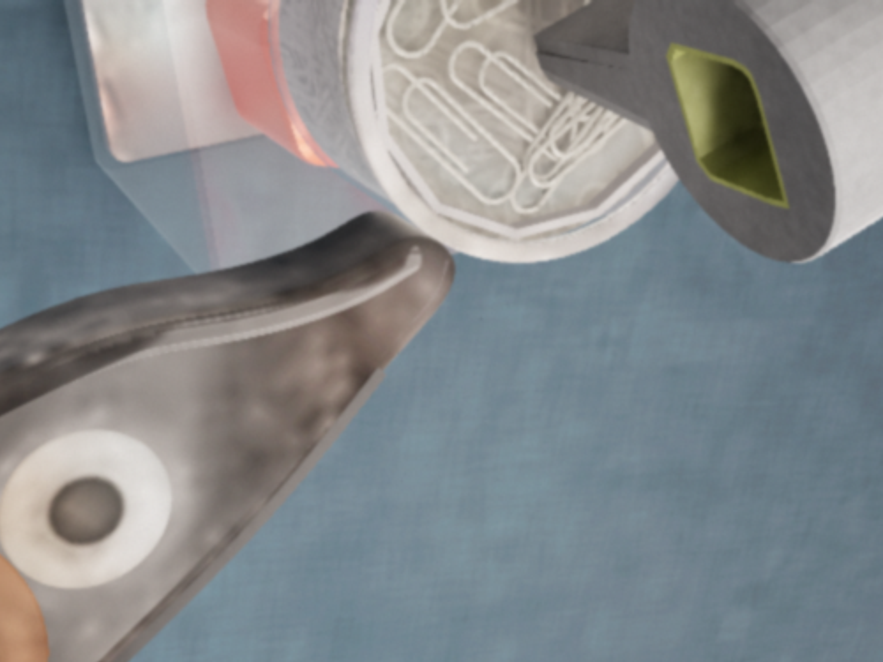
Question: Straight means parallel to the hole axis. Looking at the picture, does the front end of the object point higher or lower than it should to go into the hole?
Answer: higher
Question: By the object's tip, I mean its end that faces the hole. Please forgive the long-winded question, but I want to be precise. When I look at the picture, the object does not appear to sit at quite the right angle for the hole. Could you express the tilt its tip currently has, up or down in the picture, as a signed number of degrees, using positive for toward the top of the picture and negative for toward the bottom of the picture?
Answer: +5°
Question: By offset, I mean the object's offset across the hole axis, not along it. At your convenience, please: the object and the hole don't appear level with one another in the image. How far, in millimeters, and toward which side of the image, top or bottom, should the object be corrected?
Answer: Toward the bottom, 6 mm
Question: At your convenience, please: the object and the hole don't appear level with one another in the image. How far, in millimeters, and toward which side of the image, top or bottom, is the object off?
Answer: Toward the top, 6 mm
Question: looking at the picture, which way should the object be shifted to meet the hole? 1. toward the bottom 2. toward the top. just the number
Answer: 1
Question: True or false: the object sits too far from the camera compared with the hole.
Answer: False
